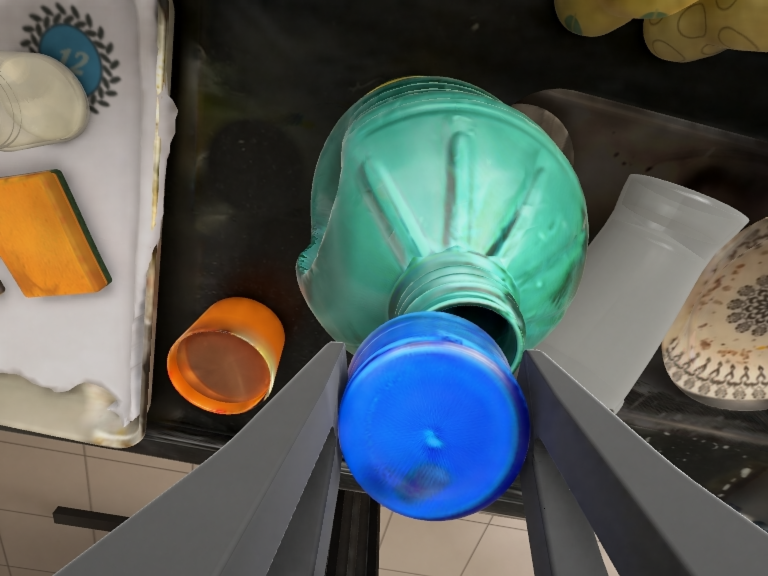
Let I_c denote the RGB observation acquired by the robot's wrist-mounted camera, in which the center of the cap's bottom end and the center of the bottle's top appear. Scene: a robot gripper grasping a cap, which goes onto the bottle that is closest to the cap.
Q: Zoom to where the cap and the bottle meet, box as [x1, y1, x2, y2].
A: [240, 216, 600, 576]
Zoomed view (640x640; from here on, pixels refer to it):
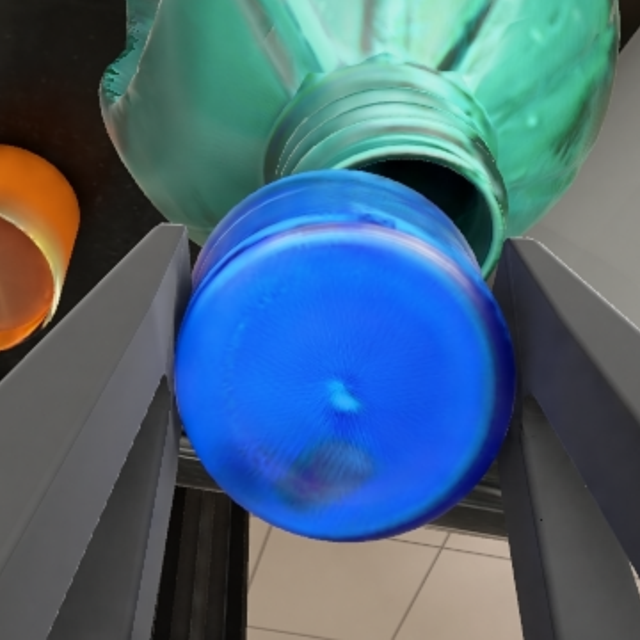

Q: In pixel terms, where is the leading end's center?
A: (334, 312)

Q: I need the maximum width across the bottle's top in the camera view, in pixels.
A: 217 px

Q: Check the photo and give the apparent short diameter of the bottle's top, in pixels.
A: 175 px

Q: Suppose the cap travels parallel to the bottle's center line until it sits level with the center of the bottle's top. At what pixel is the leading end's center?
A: (329, 265)

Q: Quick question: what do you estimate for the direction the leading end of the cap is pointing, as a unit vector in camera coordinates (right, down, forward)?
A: [0.06, -0.10, 0.99]

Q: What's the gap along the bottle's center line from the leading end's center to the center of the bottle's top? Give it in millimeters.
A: 9 mm

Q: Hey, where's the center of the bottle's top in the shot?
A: (398, 244)

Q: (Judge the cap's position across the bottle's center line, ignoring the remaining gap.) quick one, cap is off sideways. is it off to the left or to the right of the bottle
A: to the left

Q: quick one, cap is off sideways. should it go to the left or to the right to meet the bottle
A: to the right

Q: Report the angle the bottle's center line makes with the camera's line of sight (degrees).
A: 36°

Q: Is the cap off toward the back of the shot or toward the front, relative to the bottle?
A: Toward the back

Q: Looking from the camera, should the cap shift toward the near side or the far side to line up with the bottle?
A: Near side

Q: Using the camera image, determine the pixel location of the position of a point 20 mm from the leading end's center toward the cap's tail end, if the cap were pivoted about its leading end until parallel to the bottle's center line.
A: (351, 452)

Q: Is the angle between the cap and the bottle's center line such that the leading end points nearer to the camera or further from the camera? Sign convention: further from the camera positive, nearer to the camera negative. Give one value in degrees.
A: +21
